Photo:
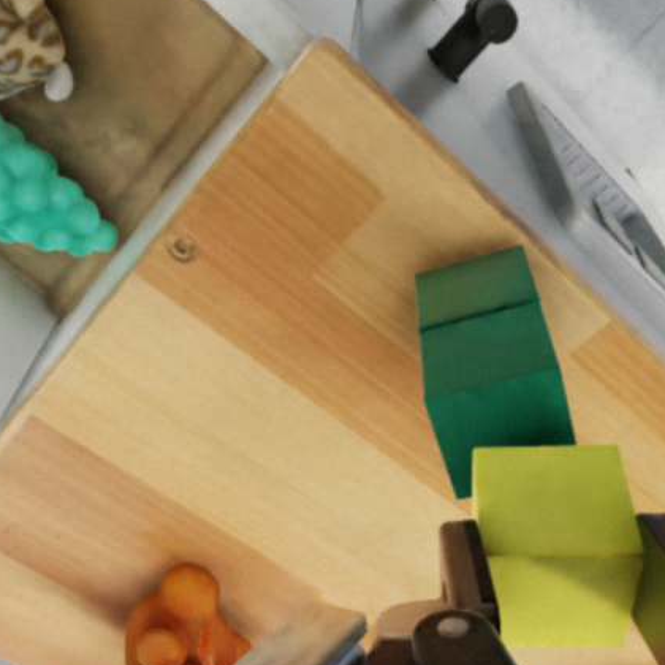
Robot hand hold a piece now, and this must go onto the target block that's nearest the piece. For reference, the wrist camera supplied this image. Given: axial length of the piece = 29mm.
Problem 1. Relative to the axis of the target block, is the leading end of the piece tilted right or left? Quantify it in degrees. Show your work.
Leading end at x=540, y=494
20 mm back along its center line: x=550, y=566
If it were straight, that would be at x=555, y=560
The difference has a component of 5.5 px left
At about 5.17 px/mm, that's 5.5 / 5.17 = 1.1 mm
Its tail end leans asin(1.1 / 20) = 3° that way, so its leading end points right
=> 3° right

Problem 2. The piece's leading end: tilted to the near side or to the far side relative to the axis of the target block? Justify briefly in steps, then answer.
Leading end at x=540, y=494
20 mm back along its center line: x=550, y=566
If it were straight, that would be at x=555, y=560
The difference has a component of 5.6 px to the far side
At about 3.56 px/mm, that's 5.6 / 3.56 = 1.6 mm
Its tail end leans asin(1.6 / 20) = 5° that way, so its leading end points to the near side
=> near side

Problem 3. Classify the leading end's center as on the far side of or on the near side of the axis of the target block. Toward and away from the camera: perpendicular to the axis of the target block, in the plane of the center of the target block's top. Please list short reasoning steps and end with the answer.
Leading end at x=540, y=494, target block at x=505, y=438
Gap along the axis ≈ 9.4 mm
Pushed straight on, it lands at x=534, y=466
Its miss has a component of 33.1 px to the far side
Scale that way ≈ 3.54 px/mm
Offset = 33.1 / 3.54 = 9.4 mm
=> far side

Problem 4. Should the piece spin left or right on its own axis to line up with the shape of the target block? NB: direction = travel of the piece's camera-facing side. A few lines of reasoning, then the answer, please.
Across its leading end, its midline runs from x=471, y=495 to x=609, y=493
Matched to the target block, that would run from x=473, y=506 to x=609, y=481
So it's rolled about 14° right
=> left

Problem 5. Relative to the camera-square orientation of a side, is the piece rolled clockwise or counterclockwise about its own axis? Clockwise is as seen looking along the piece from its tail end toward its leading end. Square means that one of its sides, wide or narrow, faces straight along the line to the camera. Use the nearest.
clockwise

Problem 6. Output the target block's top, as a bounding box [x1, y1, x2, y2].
[422, 367, 583, 502]

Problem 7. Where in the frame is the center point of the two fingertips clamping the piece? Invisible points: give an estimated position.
x=552, y=555

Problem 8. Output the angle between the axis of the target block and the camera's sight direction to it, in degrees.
38

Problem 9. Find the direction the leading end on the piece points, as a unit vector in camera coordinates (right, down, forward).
[0.04, -0.69, 0.73]
